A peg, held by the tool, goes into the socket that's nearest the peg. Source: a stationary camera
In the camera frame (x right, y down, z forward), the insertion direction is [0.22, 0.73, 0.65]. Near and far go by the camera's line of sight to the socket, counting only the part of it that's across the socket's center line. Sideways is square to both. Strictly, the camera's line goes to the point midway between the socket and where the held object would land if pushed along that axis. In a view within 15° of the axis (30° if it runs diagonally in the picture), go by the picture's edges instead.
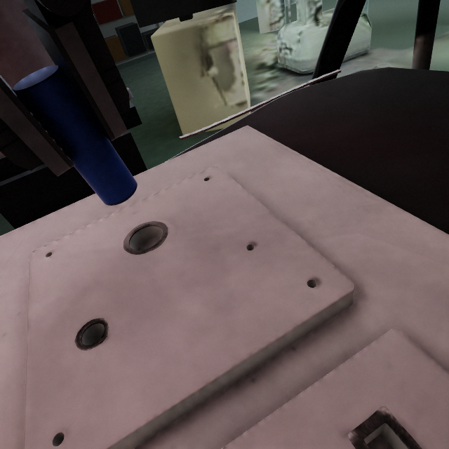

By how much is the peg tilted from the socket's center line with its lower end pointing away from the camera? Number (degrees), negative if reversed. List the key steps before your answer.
If it were straight, the peg would be seen about 62° from end-on
It's seen about 58° from end-on
Its top leans 62 - 58 = 4° closer to the camera, so its lower end points farther from the camera
Answer: 4
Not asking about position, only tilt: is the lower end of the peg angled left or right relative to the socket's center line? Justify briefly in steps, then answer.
Lower end at [120, 192]
30 mm back along its center line: [75, 131]
If it were straight, that would be at [83, 125]
The difference has a component of 9.8 px left
At about 2.94 px/mm, that's 9.8 / 2.94 = 3.3 mm
Its top leans asin(3.3 / 30) = 6° that way, so its lower end points right
Answer: right
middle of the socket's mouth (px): [145, 237]
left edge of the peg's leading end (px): [103, 202]
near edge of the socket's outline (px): [151, 247]
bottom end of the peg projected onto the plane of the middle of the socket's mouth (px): [145, 237]
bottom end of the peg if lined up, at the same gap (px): [121, 192]
